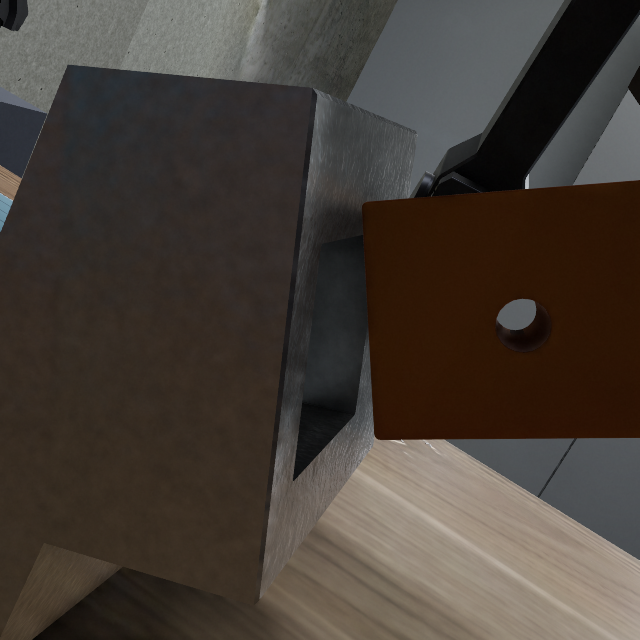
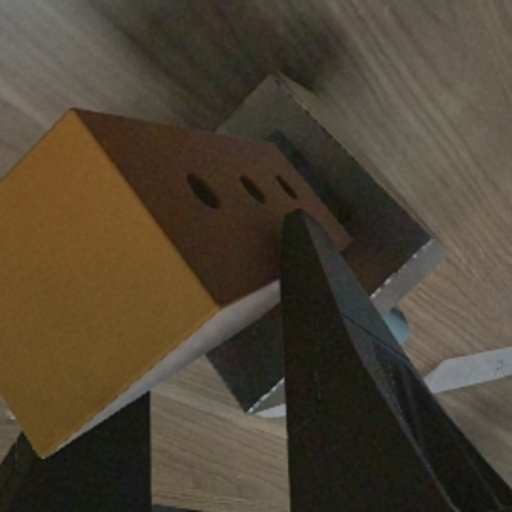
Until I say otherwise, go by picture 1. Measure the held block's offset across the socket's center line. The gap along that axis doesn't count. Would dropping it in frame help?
Yes
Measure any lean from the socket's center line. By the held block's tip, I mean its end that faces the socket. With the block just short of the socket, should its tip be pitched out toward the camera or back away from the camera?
Back away from the camera
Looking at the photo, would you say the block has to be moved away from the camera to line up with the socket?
No
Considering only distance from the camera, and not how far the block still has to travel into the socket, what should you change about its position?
Move it closer to the camera
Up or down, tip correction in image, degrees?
Up 13°
